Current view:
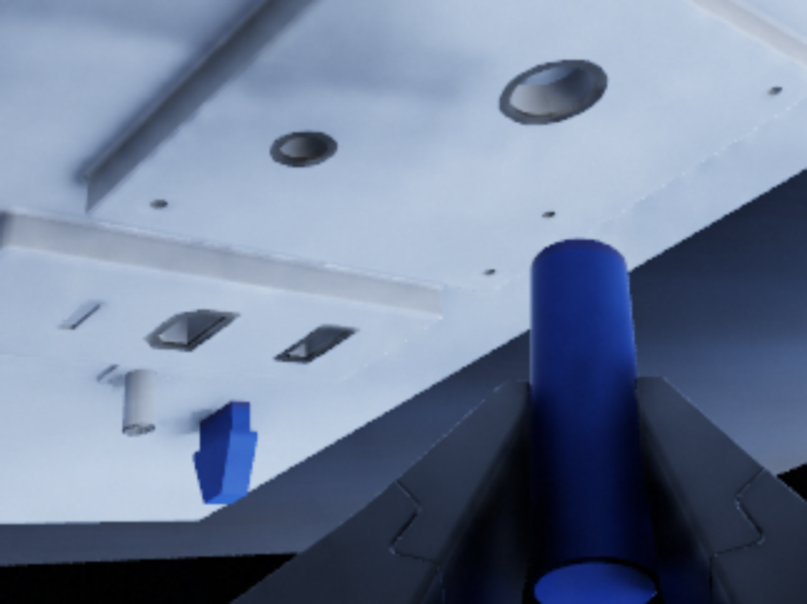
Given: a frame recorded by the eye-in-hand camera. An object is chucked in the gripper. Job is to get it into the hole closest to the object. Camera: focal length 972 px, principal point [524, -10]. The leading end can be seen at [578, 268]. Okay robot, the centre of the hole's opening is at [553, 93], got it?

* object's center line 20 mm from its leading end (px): [584, 377]
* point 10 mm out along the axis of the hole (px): [565, 136]
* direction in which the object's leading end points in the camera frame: [0.00, -0.58, 0.81]
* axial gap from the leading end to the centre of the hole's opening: 37.7 mm
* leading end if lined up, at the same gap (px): [603, 275]
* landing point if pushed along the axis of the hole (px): [530, 82]
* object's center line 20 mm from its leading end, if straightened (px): [610, 390]

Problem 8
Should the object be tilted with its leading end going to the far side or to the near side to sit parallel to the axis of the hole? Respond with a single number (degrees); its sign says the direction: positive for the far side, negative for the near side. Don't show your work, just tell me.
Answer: -17

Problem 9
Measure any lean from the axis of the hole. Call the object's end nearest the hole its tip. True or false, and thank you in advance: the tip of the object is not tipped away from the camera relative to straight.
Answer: False

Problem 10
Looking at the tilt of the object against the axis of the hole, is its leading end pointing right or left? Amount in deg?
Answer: 9° right

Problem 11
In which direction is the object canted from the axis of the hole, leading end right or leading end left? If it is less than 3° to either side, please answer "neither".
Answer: right

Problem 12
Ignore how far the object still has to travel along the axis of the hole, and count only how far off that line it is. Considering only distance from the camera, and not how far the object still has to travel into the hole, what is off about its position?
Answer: It is too close to the camera

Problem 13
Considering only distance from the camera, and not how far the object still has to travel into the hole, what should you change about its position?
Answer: Move it farther from the camera
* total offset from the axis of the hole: 6.9 mm
